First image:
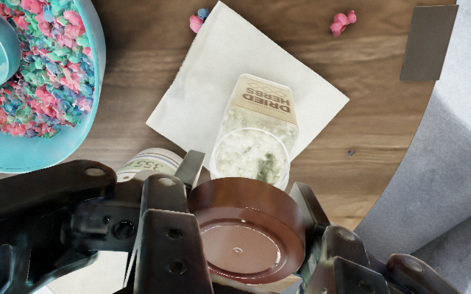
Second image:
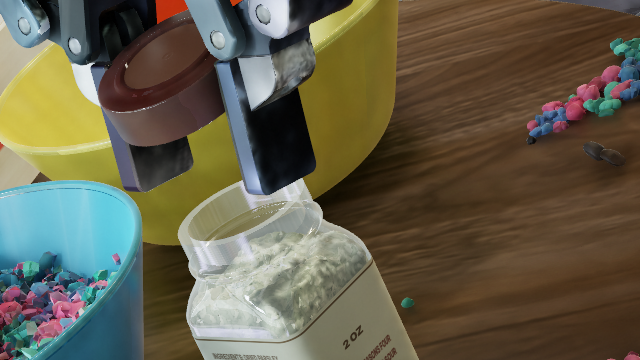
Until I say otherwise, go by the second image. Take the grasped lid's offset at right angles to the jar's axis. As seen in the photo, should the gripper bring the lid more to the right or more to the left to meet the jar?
It should bring it more to the left.
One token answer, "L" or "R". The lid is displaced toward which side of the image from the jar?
R
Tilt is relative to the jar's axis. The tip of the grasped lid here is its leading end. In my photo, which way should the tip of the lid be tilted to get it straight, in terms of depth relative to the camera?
Toward the camera
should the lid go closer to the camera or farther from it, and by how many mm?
closer to the camera, 2.1 mm
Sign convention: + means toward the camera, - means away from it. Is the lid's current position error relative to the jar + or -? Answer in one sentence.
The error is -.
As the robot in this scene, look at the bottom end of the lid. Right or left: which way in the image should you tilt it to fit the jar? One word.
left
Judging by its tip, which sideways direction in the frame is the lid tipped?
Right
